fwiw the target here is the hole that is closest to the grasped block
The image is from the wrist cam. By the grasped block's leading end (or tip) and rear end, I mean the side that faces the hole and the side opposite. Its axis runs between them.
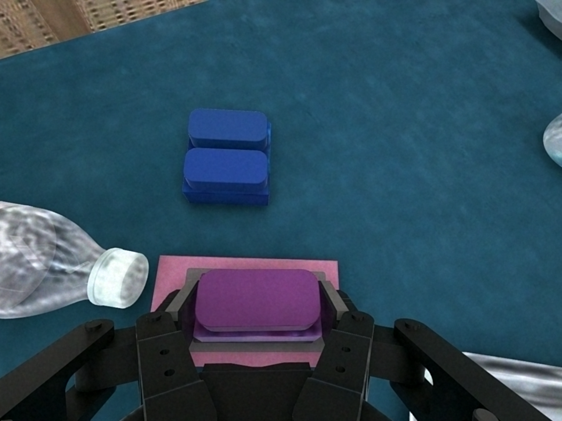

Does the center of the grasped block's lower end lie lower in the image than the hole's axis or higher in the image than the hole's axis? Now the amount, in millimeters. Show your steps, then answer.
Leading end at [259, 312], hole at [255, 309]
Gap along the axis ≈ 5.3 mm
Pushed straight in, it lands at [259, 311]
Its miss has a component of 2.7 px toward the bottom of the picture
Scale that way ≈ 1.82 px/mm
Offset = 2.7 / 1.82 = 1.5 mm
Answer: Lower, 1.5 mm
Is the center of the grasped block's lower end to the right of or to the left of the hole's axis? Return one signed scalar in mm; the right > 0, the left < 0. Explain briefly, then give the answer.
Leading end at [259, 312], hole at [255, 309]
Gap along the axis ≈ 5.3 mm
Pushed straight in, it lands at [259, 311]
Its miss has a component of 4.4 px to the right
Scale that way ≈ 1.72 px/mm
Offset = 4.4 / 1.72 = 2.6 mm
Answer: +2.6
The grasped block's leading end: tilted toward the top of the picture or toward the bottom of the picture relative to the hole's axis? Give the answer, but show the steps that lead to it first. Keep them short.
Leading end at [259, 312]
30 mm back along its center line: [260, 299]
If it were straight, that would be at [260, 312]
The difference has a component of 13.2 px toward the top of the picture
At about 2.25 px/mm, that's 13.2 / 2.25 = 5.9 mm
Its rear end leans asin(5.9 / 30) = 11° that way, so its leading end points toward the bottom of the picture
Answer: Down
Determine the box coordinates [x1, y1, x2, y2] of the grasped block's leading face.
[200, 284, 315, 341]
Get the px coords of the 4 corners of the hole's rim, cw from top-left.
[200, 275], [312, 278], [313, 344], [192, 342]
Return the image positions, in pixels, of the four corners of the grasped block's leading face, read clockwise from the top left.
[208, 284], [311, 285], [315, 341], [200, 341]
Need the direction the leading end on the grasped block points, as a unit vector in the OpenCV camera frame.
[-0.07, 0.51, 0.86]
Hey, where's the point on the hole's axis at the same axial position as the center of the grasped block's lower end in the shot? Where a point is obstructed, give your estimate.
[255, 309]
